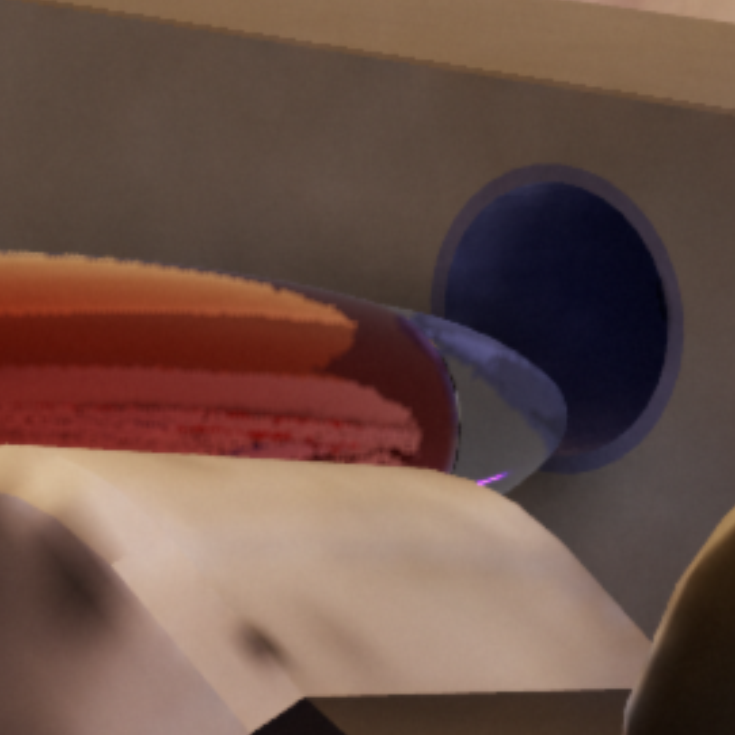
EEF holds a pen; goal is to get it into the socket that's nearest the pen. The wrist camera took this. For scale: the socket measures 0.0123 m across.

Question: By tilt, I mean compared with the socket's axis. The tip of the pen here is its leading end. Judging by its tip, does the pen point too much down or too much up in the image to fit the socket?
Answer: down
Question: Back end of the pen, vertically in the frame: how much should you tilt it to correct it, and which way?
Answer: 4°, down
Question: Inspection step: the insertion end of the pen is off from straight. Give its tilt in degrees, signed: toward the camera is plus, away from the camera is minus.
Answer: -7°
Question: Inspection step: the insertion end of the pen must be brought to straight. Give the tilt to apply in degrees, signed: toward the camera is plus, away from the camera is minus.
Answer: 7°
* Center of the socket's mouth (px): (553, 318)
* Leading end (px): (532, 415)
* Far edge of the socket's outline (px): (446, 338)
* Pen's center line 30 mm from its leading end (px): (137, 440)
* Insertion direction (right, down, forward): [0.58, 0.04, 0.81]
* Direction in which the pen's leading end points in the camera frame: [0.49, 0.14, 0.86]
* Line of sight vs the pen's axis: 29°
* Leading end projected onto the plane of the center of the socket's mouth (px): (558, 409)
